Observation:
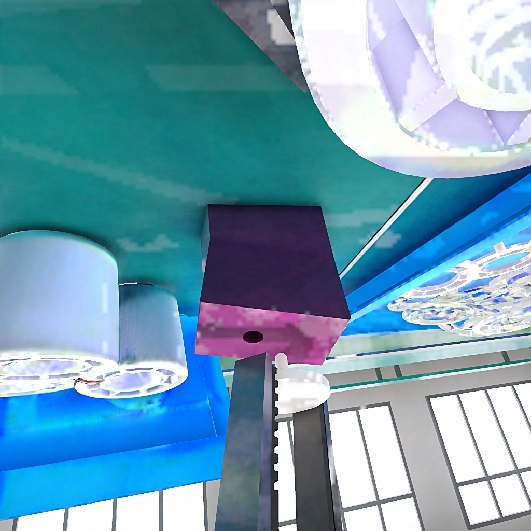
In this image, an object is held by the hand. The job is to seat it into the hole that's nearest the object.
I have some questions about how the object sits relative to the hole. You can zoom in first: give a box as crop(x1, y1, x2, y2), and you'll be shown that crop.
crop(220, 320, 330, 430)
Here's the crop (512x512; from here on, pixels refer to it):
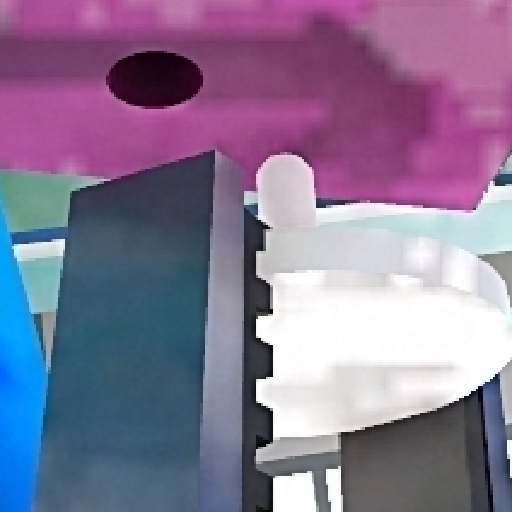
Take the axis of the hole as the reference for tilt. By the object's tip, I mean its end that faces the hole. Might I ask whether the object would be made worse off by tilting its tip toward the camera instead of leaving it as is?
Yes
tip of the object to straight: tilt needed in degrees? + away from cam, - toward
+5°
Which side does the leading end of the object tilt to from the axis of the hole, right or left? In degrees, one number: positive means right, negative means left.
-1
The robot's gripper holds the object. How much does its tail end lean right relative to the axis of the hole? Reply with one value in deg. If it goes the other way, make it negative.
1
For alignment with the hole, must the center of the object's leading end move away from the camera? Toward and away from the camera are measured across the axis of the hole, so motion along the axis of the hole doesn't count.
no
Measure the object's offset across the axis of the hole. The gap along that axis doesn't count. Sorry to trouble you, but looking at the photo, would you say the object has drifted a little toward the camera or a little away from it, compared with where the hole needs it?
away
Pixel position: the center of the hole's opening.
(155, 80)
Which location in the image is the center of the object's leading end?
(283, 162)
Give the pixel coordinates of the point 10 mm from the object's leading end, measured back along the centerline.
(293, 281)
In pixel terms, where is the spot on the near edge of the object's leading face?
(284, 149)
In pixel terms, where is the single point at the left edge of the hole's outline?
(106, 82)
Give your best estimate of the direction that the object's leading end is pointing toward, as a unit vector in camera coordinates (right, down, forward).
[-0.04, -0.73, 0.68]
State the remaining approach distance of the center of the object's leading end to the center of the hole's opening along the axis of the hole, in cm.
0.1 cm
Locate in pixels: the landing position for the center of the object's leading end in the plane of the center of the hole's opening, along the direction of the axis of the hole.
(283, 152)
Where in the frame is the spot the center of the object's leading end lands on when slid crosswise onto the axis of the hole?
(154, 90)
